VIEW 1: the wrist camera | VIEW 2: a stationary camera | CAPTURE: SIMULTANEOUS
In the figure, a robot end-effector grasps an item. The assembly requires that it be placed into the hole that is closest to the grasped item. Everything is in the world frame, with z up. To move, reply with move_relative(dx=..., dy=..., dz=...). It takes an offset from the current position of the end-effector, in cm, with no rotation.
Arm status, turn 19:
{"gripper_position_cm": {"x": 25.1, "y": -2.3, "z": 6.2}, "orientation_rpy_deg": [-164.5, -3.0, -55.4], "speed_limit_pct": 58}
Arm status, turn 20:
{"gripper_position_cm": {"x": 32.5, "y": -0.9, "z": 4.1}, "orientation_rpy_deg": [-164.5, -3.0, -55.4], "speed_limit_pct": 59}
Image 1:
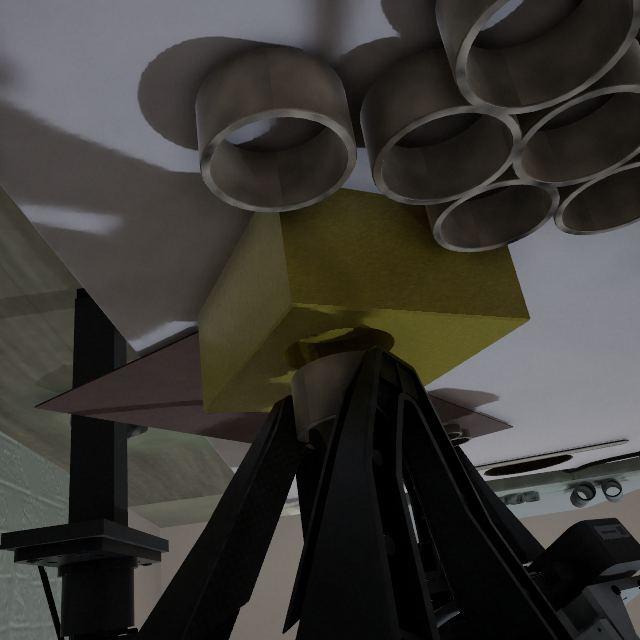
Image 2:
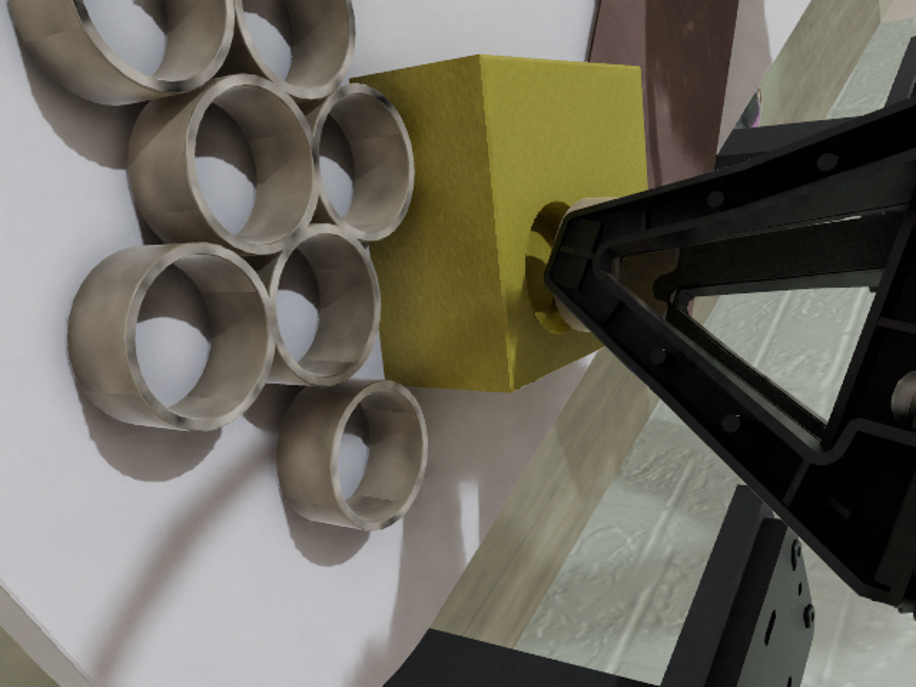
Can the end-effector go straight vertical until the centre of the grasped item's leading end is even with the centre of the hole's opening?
move_relative(dx=0.0, dy=0.0, dz=-0.7)

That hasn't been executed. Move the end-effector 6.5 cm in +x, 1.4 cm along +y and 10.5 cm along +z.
move_relative(dx=6.5, dy=1.4, dz=10.5)

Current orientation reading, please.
[-164.5, -3.0, -55.4]
